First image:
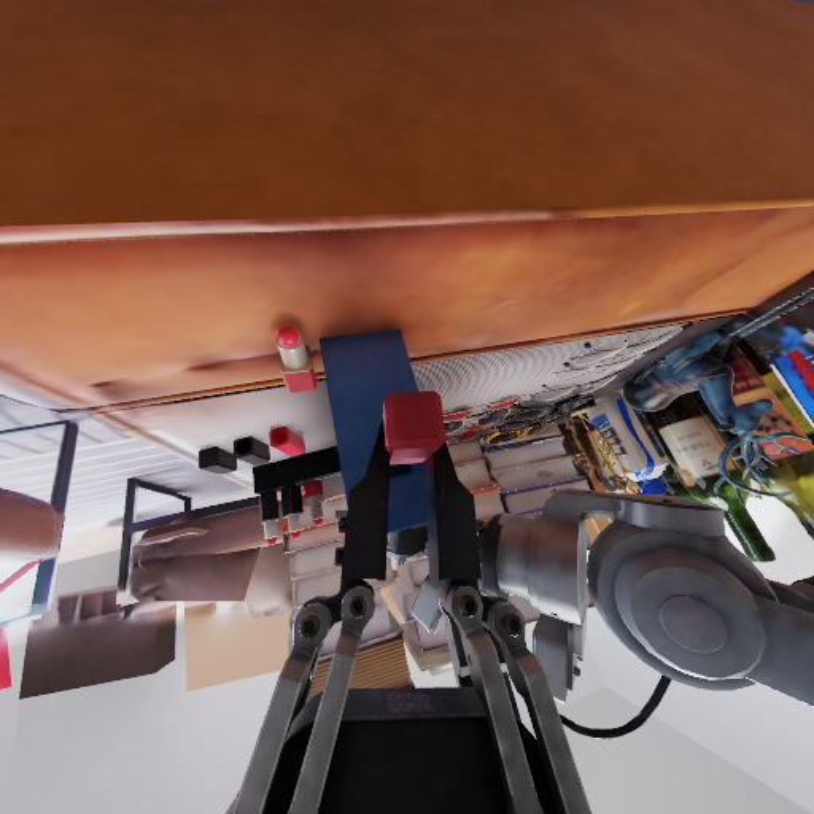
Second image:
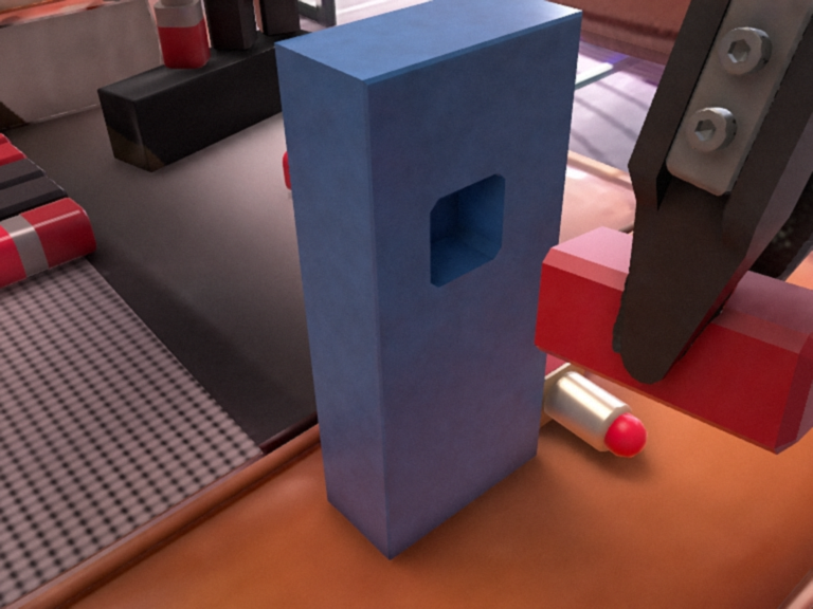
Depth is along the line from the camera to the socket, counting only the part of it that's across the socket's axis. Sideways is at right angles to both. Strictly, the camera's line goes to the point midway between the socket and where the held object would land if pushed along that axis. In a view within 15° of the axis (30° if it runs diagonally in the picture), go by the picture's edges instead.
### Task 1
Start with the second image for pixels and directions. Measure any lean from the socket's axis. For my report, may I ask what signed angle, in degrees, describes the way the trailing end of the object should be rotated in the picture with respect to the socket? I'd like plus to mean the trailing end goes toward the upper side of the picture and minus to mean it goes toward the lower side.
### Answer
-7.3°
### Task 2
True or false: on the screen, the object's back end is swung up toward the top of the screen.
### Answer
True
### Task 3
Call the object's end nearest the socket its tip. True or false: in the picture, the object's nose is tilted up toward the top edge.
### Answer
False
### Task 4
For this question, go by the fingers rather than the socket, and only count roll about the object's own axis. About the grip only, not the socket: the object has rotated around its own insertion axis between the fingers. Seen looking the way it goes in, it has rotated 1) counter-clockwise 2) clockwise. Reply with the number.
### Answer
1
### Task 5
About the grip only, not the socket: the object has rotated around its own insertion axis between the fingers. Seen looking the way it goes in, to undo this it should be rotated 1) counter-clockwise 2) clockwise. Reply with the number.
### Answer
2
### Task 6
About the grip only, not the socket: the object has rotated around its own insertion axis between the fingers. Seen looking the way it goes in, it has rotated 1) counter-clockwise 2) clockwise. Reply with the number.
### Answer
1
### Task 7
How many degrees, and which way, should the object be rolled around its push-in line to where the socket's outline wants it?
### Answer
8.5° counterclockwise.
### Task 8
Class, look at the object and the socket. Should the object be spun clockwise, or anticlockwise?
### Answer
anticlockwise
